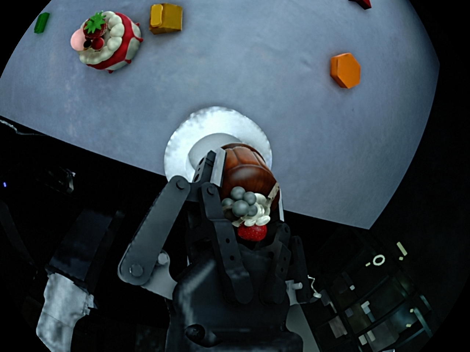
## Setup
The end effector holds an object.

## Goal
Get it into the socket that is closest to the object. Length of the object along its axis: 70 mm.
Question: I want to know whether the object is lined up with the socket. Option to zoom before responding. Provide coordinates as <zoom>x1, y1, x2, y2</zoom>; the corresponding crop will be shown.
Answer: <zoom>160, 90, 330, 260</zoom>
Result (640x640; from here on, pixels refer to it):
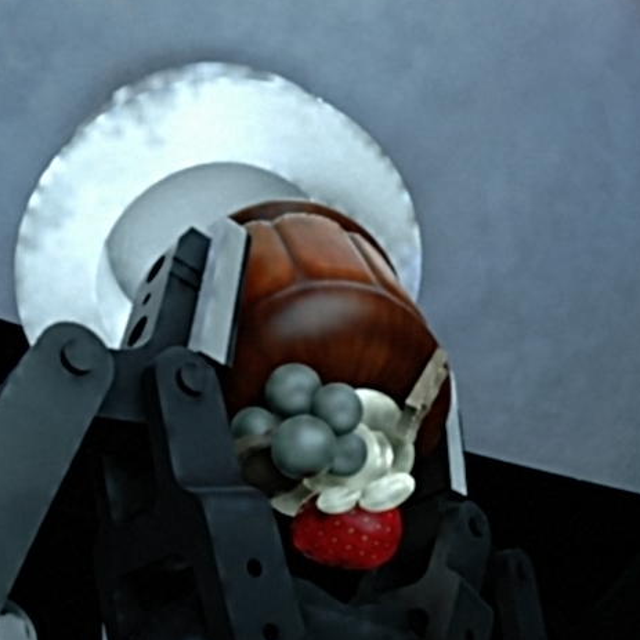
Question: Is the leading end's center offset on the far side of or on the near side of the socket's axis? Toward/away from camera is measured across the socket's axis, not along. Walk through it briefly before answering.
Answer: Leading end at (282, 321), socket at (222, 289)
Gap along the axis ≈ 7.9 mm
Pushed straight in, it lands at (277, 308)
Its miss has a component of 33.4 px to the far side
Scale that way ≈ 3.47 px/mm
Offset = 33.4 / 3.47 = 9.6 mm
Answer: far side
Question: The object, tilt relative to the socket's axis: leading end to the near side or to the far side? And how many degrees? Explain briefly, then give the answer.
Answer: Leading end at (282, 321)
50 mm back along its center line: (340, 430)
If it were straight, that would be at (326, 441)
The difference has a component of 5.5 px to the near side
At about 4.1 px/mm, that's 5.5 / 4.1 = 1.3 mm
Its tail end leans asin(1.3 / 50) = 1° that way, so its leading end points to the far side
Answer: far side, 1°
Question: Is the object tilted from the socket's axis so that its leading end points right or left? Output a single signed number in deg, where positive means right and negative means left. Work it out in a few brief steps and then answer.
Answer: Leading end at (282, 321)
50 mm back along its center line: (340, 430)
If it were straight, that would be at (326, 441)
The difference has a component of 16.7 px right
At about 5.32 px/mm, that's 16.7 / 5.32 = 3.1 mm
Its tail end leans asin(3.1 / 50) = 4° that way, so its leading end points left
Answer: -4
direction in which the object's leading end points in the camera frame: [-0.22, -0.41, 0.89]
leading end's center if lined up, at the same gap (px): (225, 302)
